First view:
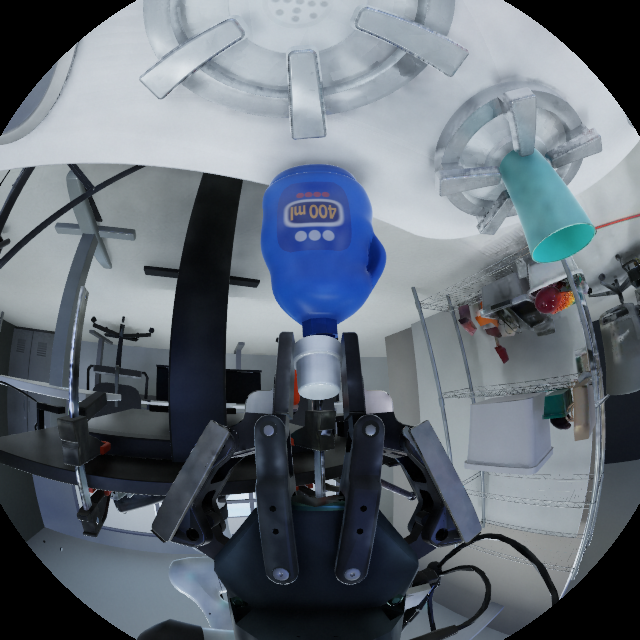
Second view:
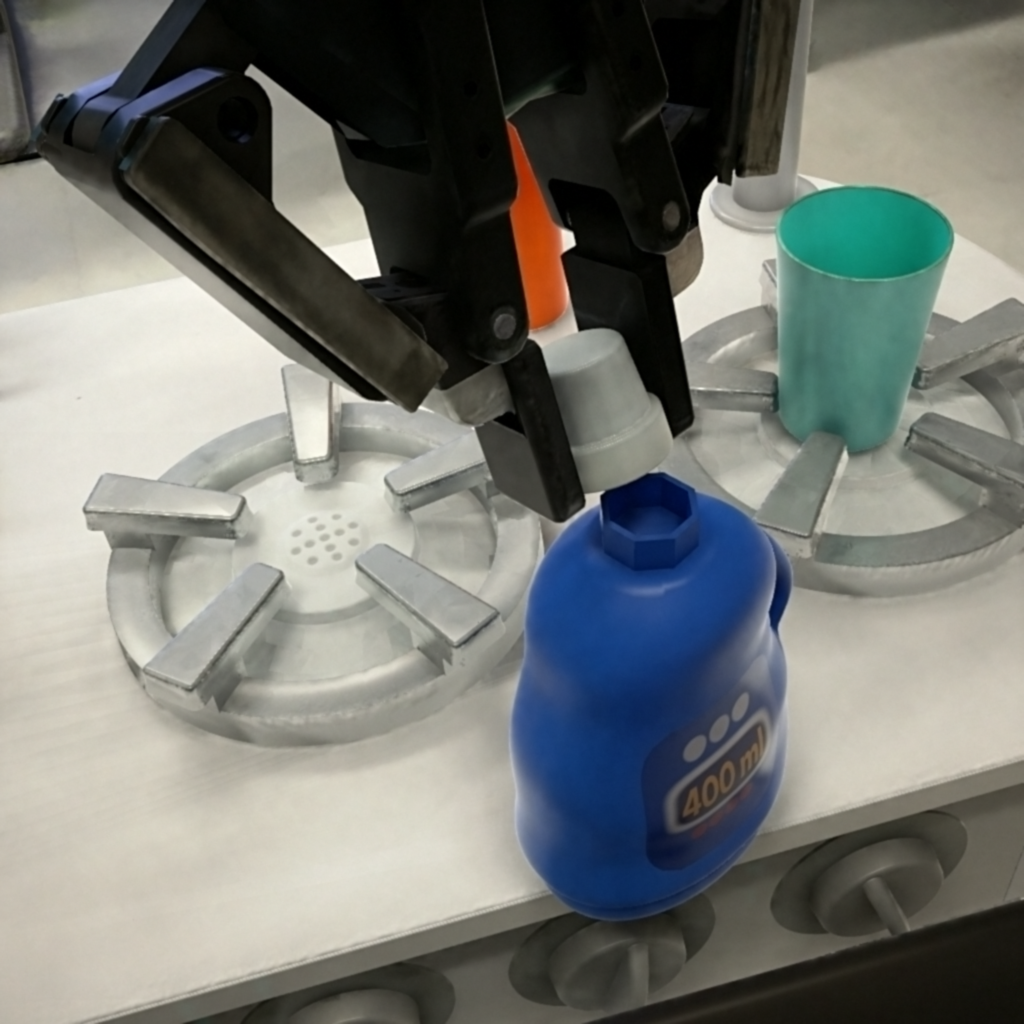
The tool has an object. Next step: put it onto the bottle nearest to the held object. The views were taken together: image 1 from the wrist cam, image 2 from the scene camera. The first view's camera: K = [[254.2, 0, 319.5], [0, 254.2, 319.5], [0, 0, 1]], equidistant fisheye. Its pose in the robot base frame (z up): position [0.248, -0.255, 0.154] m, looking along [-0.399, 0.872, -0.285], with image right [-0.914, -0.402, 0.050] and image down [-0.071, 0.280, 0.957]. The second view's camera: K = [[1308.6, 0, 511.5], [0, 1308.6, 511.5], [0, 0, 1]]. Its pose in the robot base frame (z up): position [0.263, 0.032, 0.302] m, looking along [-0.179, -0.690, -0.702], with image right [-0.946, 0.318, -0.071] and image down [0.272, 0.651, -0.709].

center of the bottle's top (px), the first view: [320, 337]
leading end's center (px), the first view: [317, 349]
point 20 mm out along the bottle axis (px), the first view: [322, 374]
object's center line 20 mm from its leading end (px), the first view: [319, 385]
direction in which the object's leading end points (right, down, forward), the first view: [-0.05, -0.76, 0.64]
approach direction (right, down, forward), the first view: [-0.05, -0.96, 0.28]
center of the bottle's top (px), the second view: [649, 505]
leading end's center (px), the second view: [610, 461]
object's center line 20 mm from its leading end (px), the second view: [578, 367]
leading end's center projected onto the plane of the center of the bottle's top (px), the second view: [611, 490]
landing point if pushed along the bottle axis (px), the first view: [316, 334]

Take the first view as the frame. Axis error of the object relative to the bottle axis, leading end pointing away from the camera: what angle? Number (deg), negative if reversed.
23

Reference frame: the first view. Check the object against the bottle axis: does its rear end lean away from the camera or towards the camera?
towards

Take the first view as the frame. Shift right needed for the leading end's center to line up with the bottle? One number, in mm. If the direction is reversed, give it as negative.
1.9

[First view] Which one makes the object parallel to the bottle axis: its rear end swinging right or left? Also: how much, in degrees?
0°

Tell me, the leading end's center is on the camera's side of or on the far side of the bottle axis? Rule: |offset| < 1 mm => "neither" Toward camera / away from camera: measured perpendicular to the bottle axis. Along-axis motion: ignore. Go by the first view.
camera's side

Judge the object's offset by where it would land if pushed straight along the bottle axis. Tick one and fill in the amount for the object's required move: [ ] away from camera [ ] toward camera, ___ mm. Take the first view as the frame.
Away from camera, 8.3 mm
